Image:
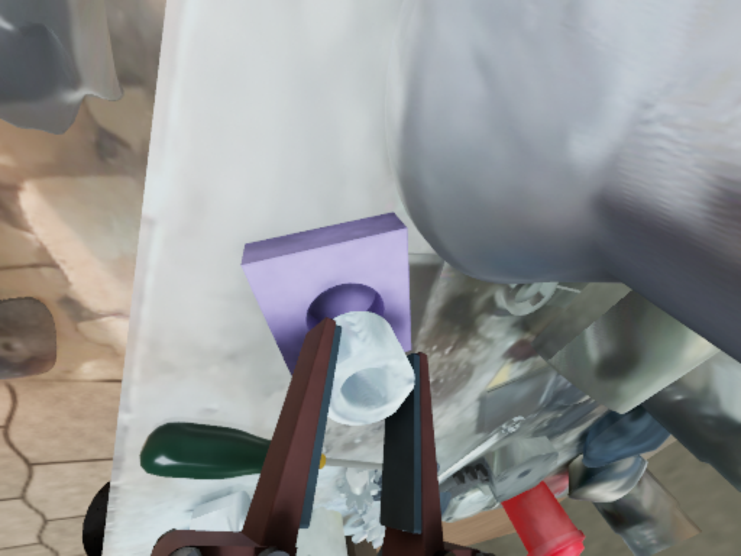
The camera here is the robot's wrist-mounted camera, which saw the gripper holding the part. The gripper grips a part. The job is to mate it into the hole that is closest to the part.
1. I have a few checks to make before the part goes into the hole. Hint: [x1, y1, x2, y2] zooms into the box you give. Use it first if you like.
[240, 210, 440, 410]
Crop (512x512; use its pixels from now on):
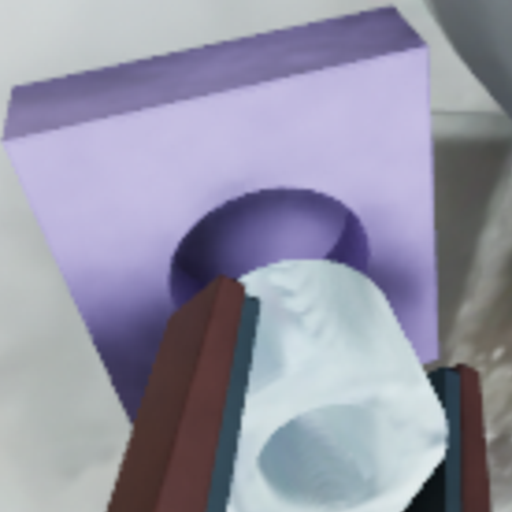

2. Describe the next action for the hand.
Swing the part's rear end 10° to the far side, pivoting on its leading end. Move the part 3.7 mm to the near side. Then push it straight in.
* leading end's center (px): [295, 348]
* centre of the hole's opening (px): [272, 270]
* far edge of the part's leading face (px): [316, 422]
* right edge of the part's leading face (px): [393, 317]
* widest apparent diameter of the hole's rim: 205 px
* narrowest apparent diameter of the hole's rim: 150 px
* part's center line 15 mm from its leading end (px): [311, 405]
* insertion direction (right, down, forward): [-0.26, -0.56, 0.79]
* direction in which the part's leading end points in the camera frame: [-0.23, -0.41, 0.88]
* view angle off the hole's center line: 43°
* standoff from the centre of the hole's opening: 17.7 mm
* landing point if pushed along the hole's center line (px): [276, 283]
